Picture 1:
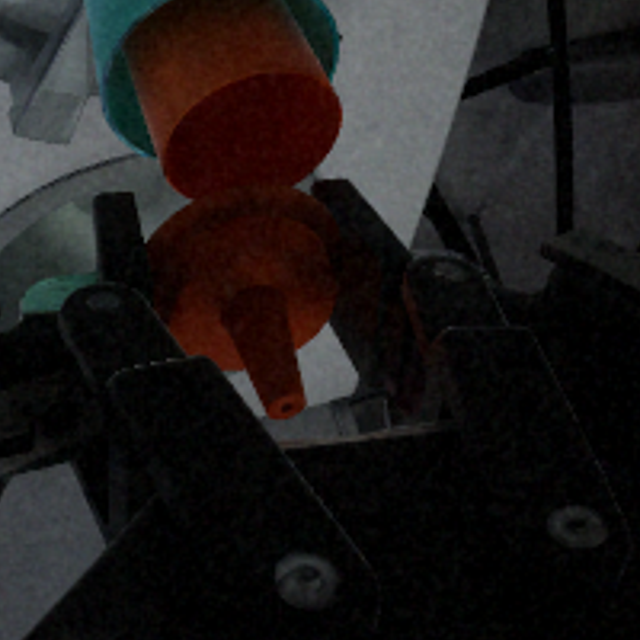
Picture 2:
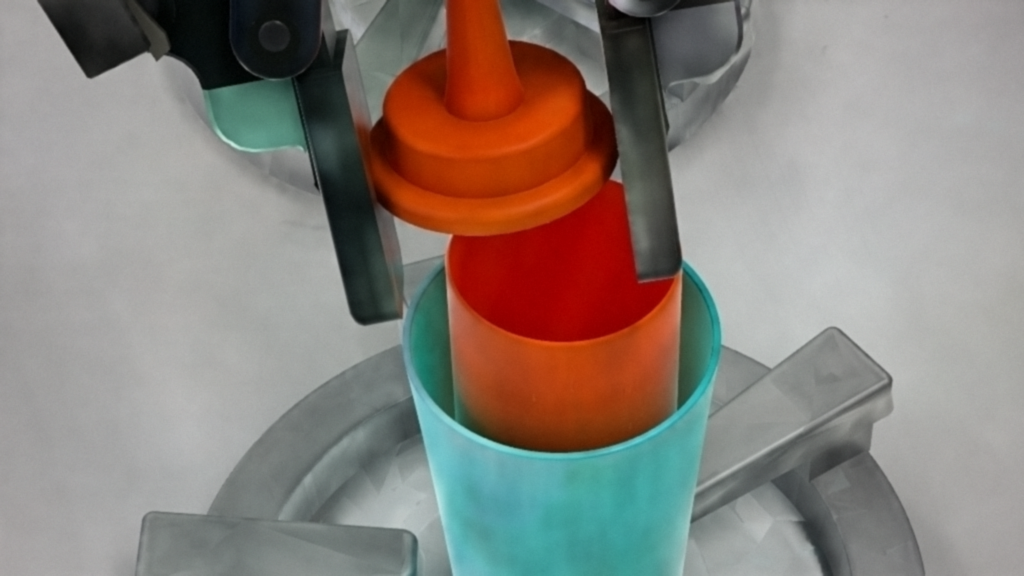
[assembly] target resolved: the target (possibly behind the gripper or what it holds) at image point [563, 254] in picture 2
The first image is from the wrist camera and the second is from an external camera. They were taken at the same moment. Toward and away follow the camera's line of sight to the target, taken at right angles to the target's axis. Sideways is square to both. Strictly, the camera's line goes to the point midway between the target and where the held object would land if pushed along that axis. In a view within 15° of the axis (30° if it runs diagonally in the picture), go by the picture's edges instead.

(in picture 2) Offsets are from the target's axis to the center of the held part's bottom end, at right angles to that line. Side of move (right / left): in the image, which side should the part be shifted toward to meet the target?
Right

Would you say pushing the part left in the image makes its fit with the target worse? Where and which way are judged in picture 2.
Yes

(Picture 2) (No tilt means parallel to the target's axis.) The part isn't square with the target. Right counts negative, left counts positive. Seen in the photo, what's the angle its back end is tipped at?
3.1°

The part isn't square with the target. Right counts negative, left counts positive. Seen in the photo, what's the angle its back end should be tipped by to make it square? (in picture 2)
-3.1°

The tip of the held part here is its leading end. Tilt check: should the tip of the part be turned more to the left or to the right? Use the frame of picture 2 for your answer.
left

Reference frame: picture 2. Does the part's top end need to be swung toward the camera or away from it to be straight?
The top end needs to be swung toward the camera.

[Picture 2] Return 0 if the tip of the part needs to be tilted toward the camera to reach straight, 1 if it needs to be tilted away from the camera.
1

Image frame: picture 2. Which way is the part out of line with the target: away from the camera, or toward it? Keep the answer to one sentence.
It is out of line toward the camera.
